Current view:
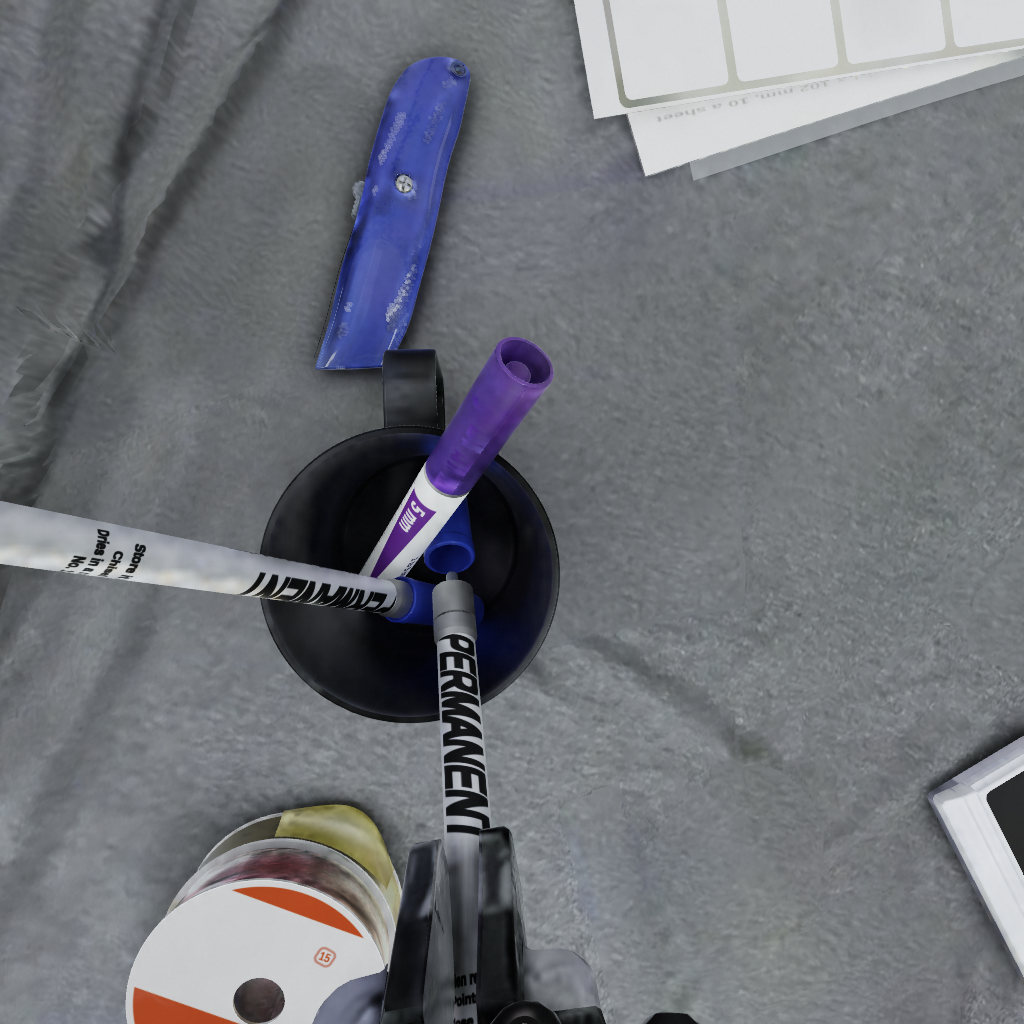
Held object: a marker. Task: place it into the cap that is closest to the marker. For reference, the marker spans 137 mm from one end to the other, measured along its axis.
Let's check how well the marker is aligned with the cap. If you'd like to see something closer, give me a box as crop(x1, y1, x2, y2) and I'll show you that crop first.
crop(360, 480, 550, 670)
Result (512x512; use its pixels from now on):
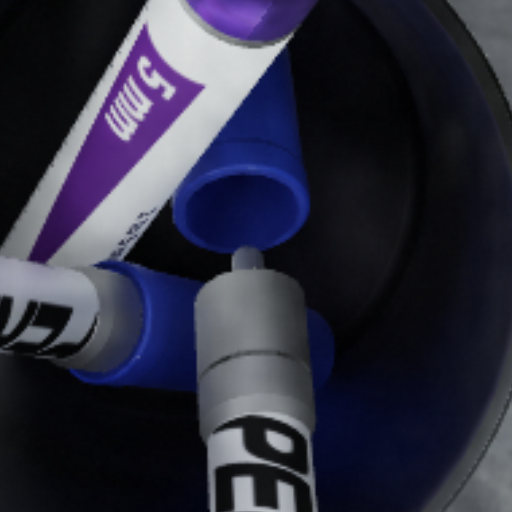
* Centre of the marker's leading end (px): (246, 249)
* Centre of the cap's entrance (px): (242, 211)
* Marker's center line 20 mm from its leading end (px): (255, 389)
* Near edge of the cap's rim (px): (239, 173)
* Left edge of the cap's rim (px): (183, 216)
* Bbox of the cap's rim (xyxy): [184, 173, 299, 248]
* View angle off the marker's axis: 52°
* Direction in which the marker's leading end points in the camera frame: [-0.12, -0.72, 0.69]
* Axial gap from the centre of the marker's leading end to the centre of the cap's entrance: 5.9 mm
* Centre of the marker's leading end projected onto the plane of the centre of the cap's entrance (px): (244, 212)
